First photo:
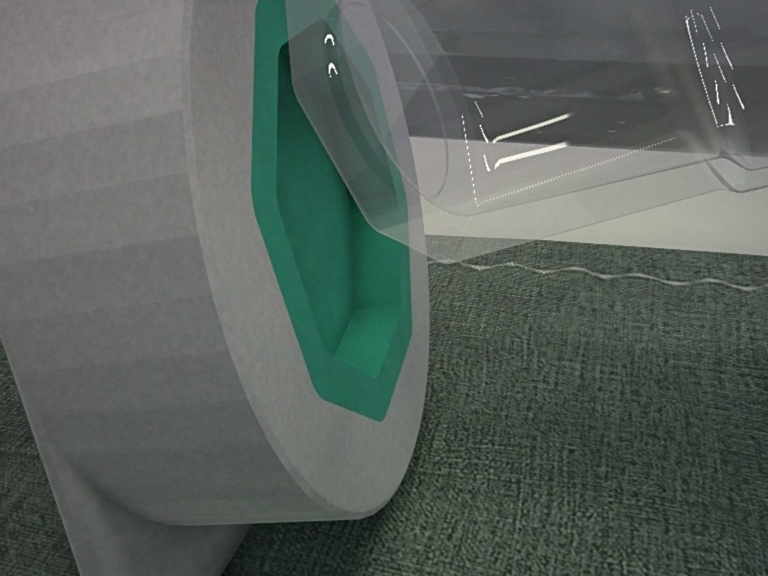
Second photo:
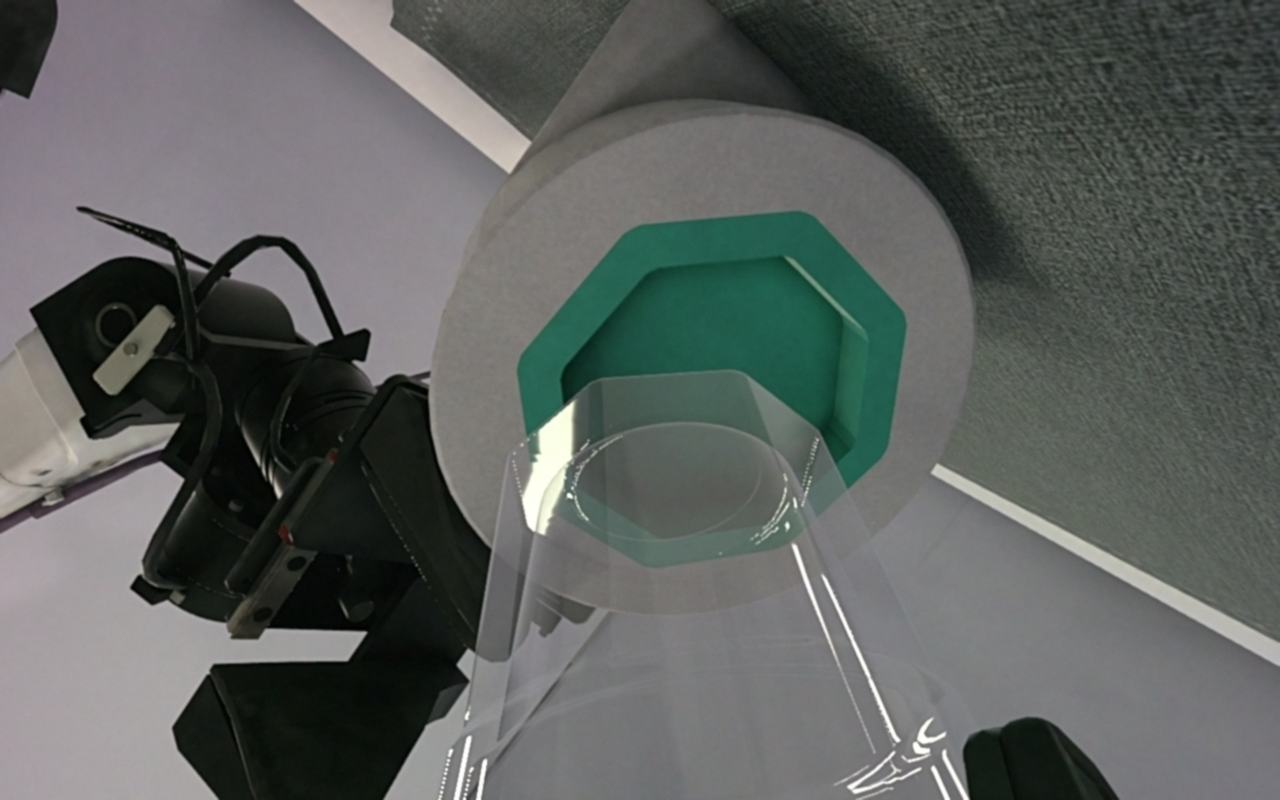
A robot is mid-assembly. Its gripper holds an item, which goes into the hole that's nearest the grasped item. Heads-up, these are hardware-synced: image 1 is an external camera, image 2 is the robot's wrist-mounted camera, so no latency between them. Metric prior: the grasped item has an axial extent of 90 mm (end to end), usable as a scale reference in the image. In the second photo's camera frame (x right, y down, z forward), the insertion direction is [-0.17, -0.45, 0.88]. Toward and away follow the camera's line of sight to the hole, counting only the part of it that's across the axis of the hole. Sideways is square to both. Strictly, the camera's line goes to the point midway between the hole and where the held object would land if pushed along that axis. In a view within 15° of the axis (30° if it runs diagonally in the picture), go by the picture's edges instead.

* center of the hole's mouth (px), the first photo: (350, 201)
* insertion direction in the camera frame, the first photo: [-0.95, 0.12, 0.29]
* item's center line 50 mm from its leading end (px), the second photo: (701, 736)
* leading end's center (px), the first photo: (390, 103)
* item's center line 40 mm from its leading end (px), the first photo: (585, 8)
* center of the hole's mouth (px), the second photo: (719, 411)
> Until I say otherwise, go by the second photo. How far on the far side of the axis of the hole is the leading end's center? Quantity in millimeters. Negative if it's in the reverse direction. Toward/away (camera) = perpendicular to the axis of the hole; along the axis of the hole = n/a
2.6
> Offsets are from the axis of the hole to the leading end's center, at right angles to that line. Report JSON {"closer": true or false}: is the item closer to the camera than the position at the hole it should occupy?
{"closer": false}
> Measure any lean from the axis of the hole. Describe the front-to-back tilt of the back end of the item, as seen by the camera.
Leaning away from the camera
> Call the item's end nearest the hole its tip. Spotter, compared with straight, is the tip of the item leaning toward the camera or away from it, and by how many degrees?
Toward the camera, 13°
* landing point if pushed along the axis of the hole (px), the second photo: (653, 453)
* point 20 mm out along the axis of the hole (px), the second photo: (747, 459)
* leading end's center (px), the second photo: (664, 482)
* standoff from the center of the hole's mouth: 11.8 mm
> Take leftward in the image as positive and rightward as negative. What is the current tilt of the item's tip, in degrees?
-11°
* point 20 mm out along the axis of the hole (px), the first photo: (446, 185)
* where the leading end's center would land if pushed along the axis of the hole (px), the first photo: (334, 114)
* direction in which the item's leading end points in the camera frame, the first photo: [-0.82, 0.28, 0.50]
